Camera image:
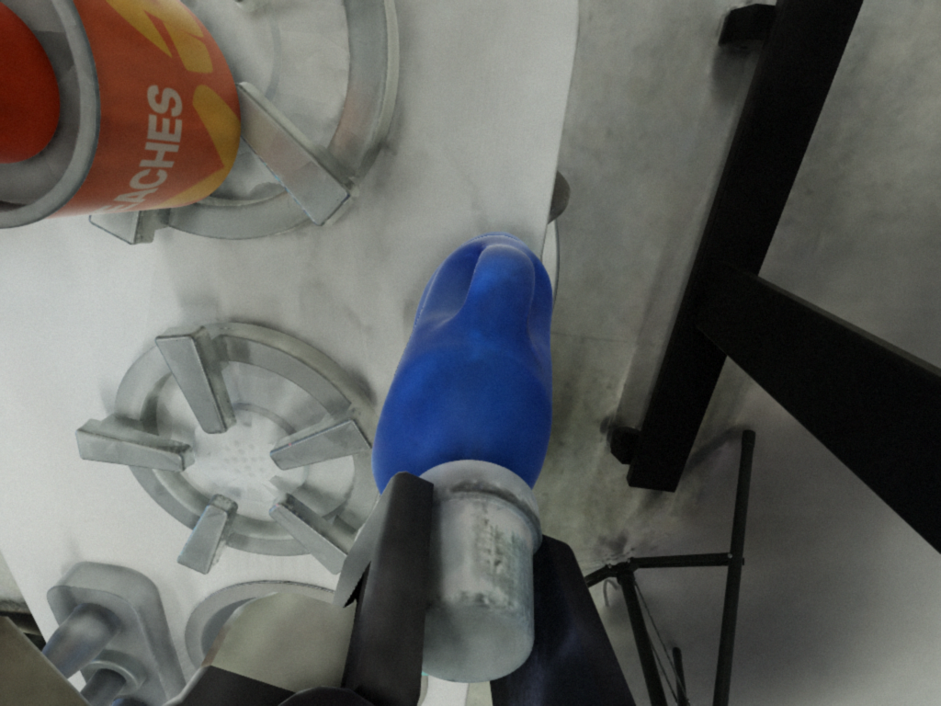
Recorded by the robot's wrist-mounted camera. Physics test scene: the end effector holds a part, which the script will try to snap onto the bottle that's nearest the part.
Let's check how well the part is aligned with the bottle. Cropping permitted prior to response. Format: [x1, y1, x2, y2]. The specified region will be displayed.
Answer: [310, 390, 620, 700]
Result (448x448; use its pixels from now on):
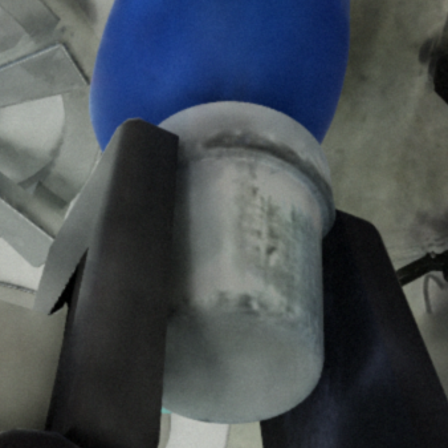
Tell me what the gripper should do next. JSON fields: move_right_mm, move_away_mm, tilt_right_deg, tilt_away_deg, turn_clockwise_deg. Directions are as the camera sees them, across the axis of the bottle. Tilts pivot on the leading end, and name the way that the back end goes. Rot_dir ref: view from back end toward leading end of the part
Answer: {"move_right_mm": -3.8, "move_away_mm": -0.3, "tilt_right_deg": -3, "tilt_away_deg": 0, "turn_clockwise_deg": 0}
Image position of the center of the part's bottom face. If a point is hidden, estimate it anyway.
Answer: (231, 177)
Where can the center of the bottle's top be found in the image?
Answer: (206, 149)
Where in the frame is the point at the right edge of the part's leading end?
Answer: (328, 188)
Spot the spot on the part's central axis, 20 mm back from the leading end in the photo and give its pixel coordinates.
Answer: (226, 325)
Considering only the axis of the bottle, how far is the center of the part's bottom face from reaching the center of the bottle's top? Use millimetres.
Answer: 4.1 mm
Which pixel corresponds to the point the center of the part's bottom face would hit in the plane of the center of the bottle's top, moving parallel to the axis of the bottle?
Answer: (234, 155)
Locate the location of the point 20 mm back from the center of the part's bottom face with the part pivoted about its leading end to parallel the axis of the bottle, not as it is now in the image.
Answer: (215, 324)
